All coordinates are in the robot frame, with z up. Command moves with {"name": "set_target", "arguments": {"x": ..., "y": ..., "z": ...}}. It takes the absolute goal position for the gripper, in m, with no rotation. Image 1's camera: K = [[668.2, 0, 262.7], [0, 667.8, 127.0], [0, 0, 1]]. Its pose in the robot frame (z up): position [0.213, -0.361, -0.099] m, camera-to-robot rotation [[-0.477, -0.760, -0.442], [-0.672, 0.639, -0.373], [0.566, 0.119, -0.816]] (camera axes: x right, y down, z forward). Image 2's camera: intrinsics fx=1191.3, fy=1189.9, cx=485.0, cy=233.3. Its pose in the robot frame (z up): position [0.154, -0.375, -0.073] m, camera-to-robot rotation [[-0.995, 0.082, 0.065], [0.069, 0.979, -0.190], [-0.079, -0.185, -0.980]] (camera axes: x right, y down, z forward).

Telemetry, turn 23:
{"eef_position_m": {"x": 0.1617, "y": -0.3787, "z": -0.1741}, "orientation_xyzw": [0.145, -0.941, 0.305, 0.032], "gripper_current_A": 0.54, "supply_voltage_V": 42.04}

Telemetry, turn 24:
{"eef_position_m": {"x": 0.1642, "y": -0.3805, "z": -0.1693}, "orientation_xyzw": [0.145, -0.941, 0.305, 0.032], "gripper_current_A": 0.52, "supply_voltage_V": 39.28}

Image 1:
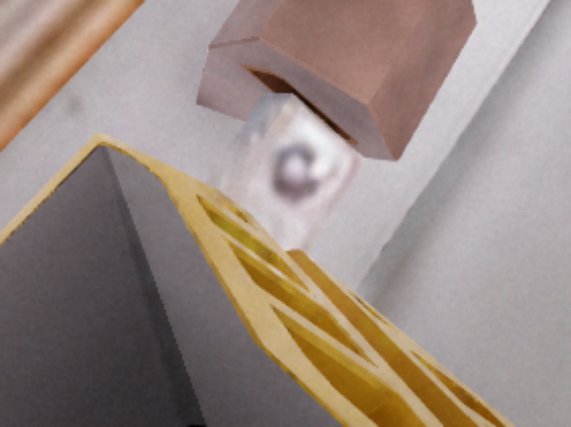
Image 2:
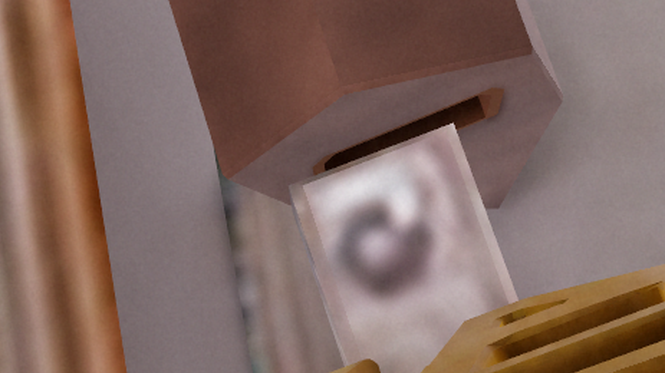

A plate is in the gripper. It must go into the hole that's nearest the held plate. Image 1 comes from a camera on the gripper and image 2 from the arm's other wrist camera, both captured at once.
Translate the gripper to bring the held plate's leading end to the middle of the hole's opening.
{"name": "set_target", "arguments": {"x": 0.1623, "y": -0.3851, "z": -0.1802}}

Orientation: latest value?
[0.145, -0.941, 0.305, 0.032]

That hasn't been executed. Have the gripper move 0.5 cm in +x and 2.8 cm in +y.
{"name": "set_target", "arguments": {"x": 0.1692, "y": -0.3525, "z": -0.1693}}
